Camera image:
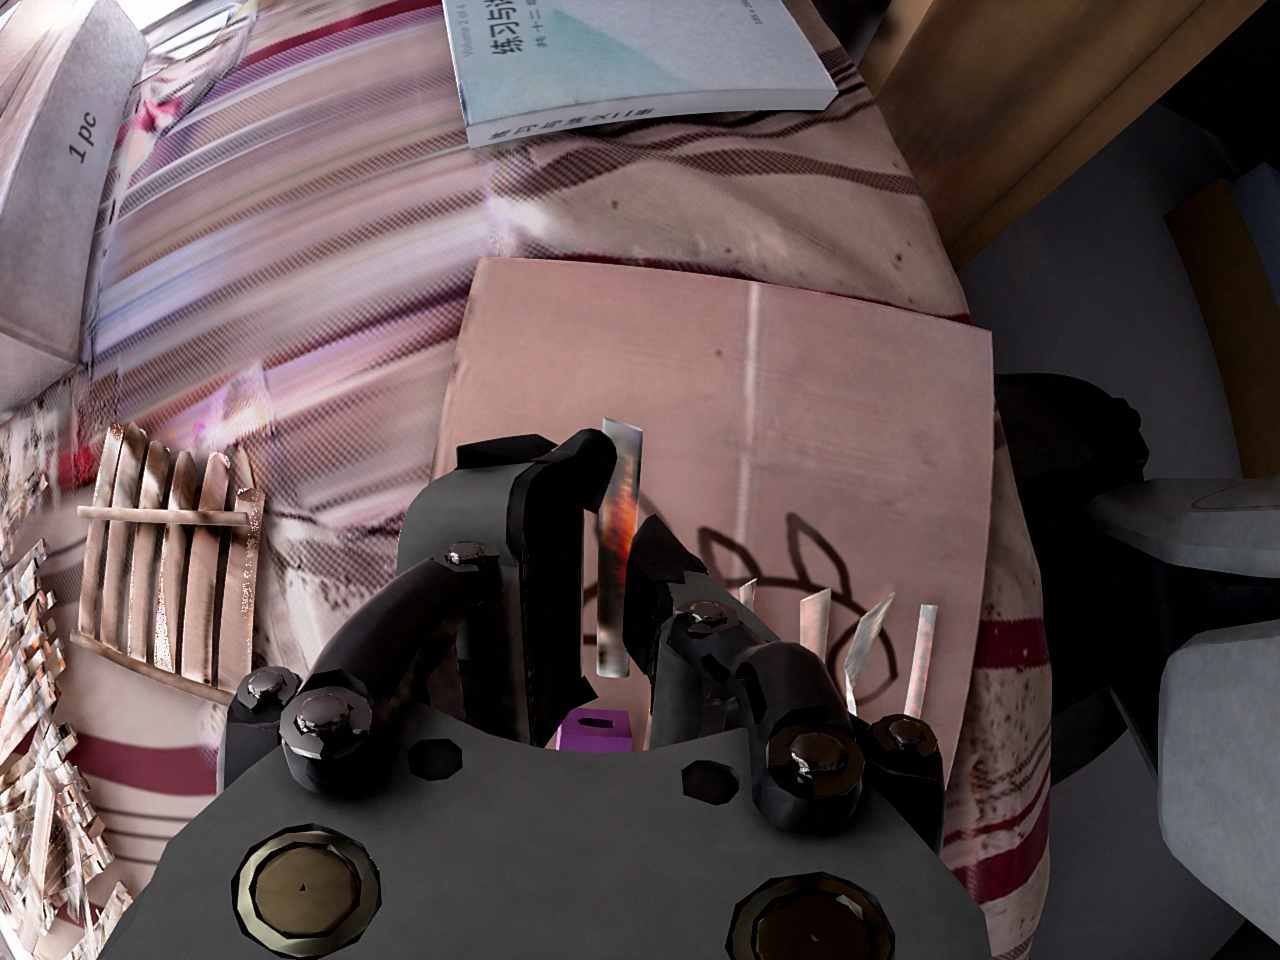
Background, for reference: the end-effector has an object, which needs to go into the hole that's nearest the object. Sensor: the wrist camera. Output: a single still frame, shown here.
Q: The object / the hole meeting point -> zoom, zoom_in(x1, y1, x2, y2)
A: zoom_in(470, 530, 700, 760)
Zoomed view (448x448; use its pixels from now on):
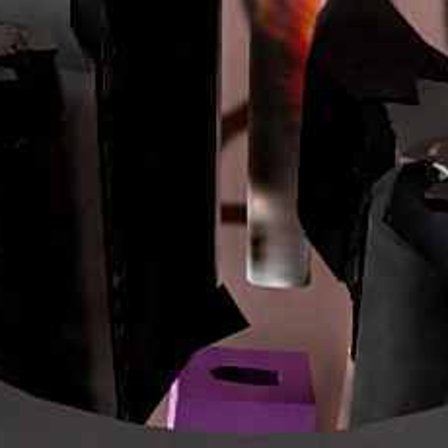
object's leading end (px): x=278, y=283
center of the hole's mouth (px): x=247, y=375
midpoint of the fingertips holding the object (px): x=287, y=35
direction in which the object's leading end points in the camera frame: [-0.06, 0.94, 0.34]
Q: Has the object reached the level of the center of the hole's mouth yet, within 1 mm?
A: no
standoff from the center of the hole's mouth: 8.6 mm
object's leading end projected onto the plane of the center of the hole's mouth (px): x=270, y=333
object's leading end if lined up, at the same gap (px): x=255, y=324
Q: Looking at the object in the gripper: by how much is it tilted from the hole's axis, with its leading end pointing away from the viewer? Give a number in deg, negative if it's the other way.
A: +7
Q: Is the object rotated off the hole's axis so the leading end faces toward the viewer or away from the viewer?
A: away
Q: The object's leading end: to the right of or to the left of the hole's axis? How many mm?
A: right, 2.1 mm
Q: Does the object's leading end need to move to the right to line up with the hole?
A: no
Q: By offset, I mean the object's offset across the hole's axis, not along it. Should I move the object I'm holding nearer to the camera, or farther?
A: I should move it nearer.
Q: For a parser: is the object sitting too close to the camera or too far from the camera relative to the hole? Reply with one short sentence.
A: It is too far from the camera.
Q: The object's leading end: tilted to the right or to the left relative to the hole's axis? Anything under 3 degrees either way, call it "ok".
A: right
